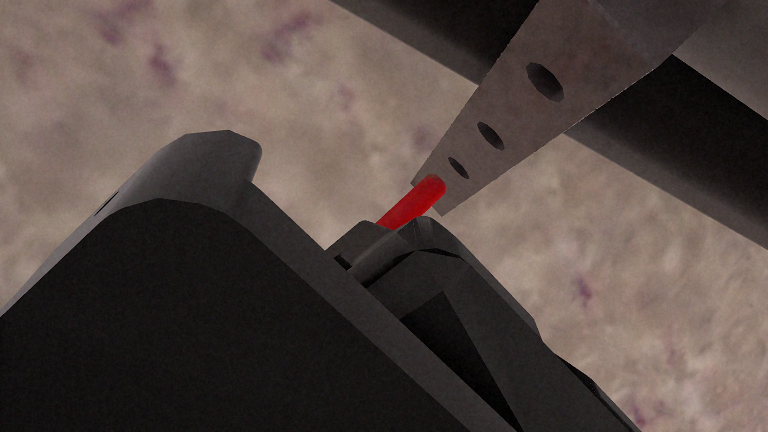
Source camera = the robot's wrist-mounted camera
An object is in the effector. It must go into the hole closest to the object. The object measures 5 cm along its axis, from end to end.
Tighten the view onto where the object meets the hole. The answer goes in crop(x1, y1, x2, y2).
crop(380, 70, 560, 250)
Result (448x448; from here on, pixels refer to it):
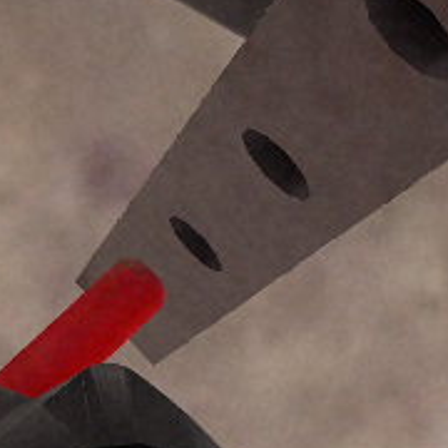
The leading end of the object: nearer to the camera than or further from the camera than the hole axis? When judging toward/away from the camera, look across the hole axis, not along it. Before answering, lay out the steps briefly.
Leading end at [152, 273], hole at [275, 164]
Gap along the axis ≈ 16.7 mm
Pushed straight in, it lands at [278, 156]
Its miss has a component of 7.3 px nearer to the camera
Scale that way ≈ 3.45 px/mm
Offset = 7.3 / 3.45 = 2.1 mm
Answer: Nearer
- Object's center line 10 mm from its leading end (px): [76, 344]
